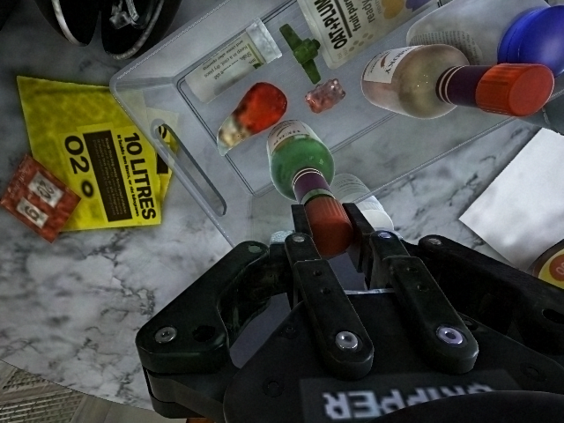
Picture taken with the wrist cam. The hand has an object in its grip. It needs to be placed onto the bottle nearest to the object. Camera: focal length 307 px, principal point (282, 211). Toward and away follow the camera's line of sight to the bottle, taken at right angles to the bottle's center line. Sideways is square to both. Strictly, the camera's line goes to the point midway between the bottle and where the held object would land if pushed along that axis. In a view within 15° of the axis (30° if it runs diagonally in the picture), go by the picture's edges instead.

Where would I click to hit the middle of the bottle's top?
(320, 210)
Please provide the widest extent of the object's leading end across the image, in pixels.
44 px
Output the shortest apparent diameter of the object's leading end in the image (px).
37 px
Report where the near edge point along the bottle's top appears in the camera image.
(313, 195)
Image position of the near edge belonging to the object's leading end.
(314, 198)
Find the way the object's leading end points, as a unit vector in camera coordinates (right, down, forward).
[-0.06, -0.47, 0.88]
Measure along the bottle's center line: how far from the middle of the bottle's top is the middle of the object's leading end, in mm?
2.7 mm
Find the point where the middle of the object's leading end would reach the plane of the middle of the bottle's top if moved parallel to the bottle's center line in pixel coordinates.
(321, 213)
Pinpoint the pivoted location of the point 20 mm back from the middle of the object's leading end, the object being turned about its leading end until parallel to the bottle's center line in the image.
(330, 233)
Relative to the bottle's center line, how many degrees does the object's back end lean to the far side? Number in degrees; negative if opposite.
3
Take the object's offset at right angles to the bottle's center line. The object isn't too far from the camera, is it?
Yes, it is.
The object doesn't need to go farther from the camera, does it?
No, it doesn't.
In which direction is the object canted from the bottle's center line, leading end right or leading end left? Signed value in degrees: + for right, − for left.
2
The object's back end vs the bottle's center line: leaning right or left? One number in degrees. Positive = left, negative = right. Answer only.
2
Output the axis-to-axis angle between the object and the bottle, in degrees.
3°
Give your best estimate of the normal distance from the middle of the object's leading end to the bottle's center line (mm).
2.0 mm
